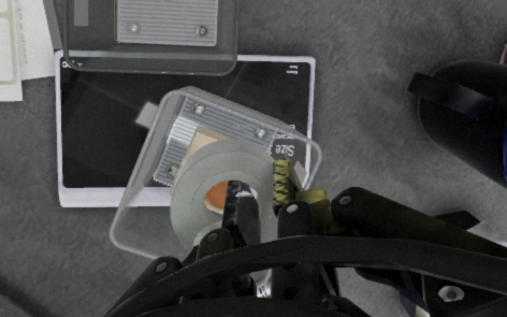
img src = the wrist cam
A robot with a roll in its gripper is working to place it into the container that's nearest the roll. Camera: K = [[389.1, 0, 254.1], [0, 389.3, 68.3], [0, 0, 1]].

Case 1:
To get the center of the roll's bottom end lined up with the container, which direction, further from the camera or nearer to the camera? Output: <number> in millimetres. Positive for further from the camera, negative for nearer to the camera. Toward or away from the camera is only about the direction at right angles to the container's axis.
16
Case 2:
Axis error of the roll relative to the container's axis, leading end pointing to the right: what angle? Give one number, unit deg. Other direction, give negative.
0
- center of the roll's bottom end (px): [230, 192]
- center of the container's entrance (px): [217, 194]
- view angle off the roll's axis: 23 deg
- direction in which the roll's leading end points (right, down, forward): [-0.09, -0.10, 0.99]
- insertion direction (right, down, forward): [-0.10, -0.13, 0.99]
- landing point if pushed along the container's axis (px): [228, 167]
